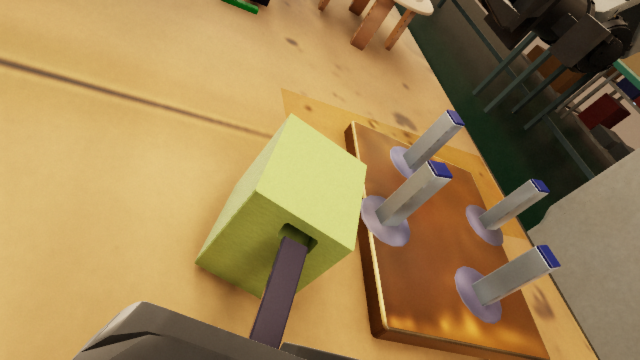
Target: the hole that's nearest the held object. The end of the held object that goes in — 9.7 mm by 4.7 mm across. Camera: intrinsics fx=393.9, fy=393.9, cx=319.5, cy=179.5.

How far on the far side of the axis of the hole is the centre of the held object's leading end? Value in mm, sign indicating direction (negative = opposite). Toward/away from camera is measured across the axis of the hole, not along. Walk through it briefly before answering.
Leading end at (295, 243), hole at (297, 238)
Gap along the axis ≈ 3.8 mm
Pushed straight in, it lands at (297, 234)
Its miss has a component of 4.7 px nearer to the camera
Scale that way ≈ 1.97 px/mm
Offset = 4.7 / 1.97 = 2.4 mm
Final answer: -2.4
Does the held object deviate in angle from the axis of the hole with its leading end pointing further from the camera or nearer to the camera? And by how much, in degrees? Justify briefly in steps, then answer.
If it were straight, the held object would be seen about 51° from end-on
It's seen about 63° from end-on
Its tail end leans 63 - 51 = 12° further from the camera, so its leading end points nearer to the camera
Final answer: 12 degrees nearer
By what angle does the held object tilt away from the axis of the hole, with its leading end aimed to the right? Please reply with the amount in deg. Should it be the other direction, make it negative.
1
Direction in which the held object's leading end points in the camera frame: [0.24, -0.76, 0.60]
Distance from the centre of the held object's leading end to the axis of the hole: 2.4 mm
